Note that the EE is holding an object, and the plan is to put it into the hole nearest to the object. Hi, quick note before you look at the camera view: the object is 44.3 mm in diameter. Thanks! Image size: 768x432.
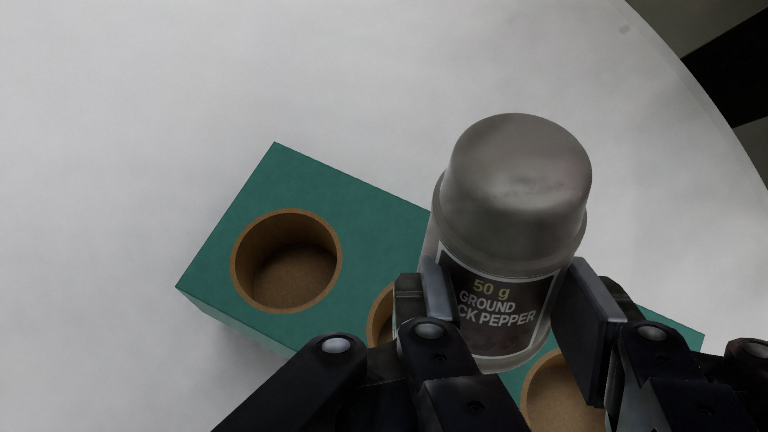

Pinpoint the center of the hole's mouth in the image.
(426, 329)
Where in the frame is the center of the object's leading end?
(478, 307)
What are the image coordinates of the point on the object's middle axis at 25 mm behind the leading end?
(492, 263)
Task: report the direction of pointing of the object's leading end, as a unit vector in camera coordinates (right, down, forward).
[-0.03, 0.60, 0.80]
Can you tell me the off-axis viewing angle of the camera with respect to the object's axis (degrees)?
30
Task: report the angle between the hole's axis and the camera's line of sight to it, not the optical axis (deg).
14
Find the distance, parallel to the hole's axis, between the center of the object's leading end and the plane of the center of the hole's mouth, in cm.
Can't tell exactly when looking along the axis: roughly 8.00 to 11.00 cm. A side view would settle it.
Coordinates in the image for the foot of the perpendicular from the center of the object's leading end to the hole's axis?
(431, 260)
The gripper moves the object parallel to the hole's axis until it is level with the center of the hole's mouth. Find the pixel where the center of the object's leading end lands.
(460, 364)
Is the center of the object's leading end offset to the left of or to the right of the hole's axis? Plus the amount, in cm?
1.43 cm right
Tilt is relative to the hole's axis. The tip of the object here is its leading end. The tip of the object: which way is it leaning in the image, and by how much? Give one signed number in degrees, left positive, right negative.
4°
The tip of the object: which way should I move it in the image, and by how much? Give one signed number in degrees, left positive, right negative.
-4°
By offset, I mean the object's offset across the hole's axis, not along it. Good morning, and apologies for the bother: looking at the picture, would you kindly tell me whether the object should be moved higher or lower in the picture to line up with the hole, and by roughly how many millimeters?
Higher, by 15.8 mm
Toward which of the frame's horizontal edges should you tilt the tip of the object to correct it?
Toward the top edge
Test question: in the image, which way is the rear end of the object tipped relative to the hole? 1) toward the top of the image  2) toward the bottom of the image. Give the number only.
1
